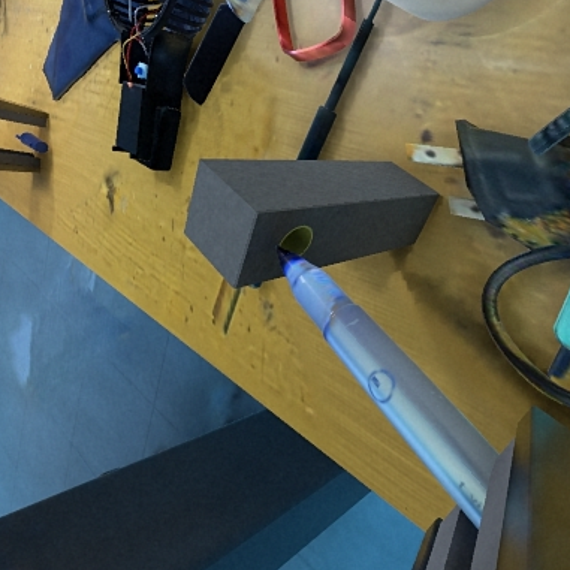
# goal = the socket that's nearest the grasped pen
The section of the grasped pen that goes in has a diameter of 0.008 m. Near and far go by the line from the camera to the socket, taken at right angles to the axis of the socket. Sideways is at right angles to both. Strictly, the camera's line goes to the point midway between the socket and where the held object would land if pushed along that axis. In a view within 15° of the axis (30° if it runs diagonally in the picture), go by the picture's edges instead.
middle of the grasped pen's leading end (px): [276, 246]
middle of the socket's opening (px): [295, 244]
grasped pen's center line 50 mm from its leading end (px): [412, 402]
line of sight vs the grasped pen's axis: 48 degrees
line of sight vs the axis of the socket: 56 degrees
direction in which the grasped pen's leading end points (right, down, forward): [-0.60, -0.57, 0.56]
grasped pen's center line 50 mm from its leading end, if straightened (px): [430, 393]
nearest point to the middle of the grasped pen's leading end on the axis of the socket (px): [295, 244]
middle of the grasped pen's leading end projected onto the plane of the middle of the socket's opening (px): [276, 245]
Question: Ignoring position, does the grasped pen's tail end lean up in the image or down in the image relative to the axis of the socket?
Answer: down
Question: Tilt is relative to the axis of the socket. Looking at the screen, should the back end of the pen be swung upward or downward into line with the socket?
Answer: upward
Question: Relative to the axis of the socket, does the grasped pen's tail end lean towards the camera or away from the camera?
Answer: towards
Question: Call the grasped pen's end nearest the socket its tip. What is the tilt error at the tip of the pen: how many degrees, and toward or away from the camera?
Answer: 6° away from the camera
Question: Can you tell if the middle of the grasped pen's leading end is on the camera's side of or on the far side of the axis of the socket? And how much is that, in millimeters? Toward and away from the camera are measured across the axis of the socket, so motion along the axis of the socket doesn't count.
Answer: camera's side, 5.4 mm
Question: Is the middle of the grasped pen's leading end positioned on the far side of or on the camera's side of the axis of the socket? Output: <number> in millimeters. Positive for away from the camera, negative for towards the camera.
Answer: -5.4
